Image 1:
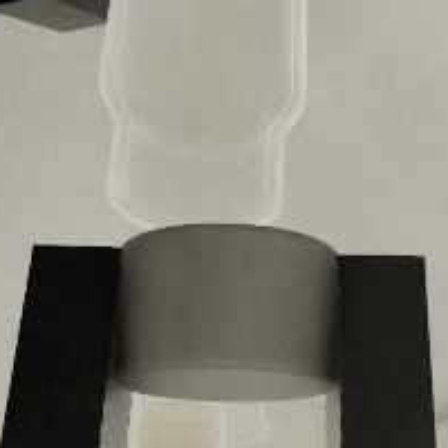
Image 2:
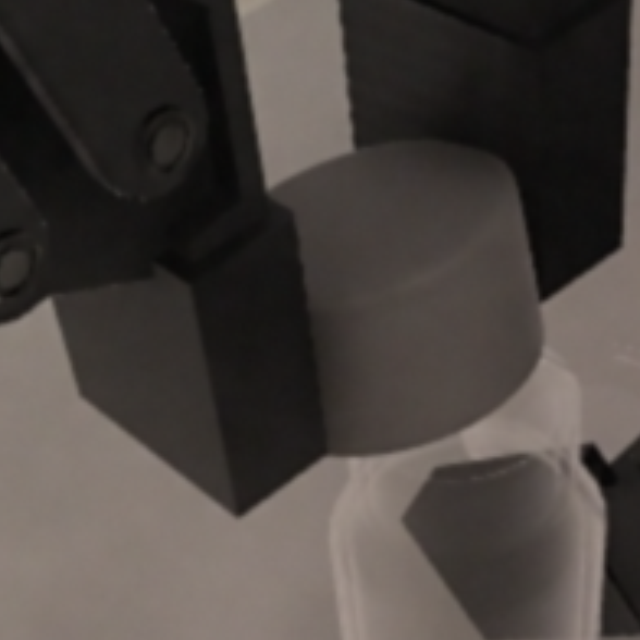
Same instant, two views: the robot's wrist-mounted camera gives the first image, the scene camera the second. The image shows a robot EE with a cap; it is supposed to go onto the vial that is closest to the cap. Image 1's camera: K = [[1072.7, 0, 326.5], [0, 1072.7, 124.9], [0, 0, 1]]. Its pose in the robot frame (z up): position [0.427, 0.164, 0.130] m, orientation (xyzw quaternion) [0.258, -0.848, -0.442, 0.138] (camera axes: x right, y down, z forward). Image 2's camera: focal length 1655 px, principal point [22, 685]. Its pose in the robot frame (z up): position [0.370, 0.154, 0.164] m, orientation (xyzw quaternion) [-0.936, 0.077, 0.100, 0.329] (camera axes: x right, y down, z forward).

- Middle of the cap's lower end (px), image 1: [230, 253]
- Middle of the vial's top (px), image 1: [194, 211]
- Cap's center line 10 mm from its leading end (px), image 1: [224, 362]
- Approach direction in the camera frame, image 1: [-0.01, -0.82, 0.57]
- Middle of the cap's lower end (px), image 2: [396, 371]
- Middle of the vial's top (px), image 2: [459, 392]
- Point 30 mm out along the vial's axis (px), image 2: [440, 1]
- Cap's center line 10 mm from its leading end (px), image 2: [365, 245]
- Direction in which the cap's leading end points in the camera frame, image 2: [0.35, 0.71, 0.61]
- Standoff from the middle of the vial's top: 3.0 mm
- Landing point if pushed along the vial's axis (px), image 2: [399, 402]
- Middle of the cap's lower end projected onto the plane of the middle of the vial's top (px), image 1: [231, 225]
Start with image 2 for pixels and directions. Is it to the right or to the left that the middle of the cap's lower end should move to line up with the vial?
Right
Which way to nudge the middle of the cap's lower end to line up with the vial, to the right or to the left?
Right
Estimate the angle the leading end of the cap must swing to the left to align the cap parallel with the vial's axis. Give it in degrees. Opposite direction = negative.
7.8
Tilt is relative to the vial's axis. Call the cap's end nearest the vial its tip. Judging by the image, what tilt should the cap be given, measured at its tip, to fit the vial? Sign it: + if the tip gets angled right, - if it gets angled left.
-7.8°
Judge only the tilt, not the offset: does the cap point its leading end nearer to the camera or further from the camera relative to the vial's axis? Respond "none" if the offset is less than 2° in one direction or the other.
Nearer
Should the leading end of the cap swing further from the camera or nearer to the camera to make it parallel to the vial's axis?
Further
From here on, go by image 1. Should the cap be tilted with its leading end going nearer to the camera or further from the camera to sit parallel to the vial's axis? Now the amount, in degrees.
12.4° further
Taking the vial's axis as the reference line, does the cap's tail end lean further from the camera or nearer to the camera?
Further
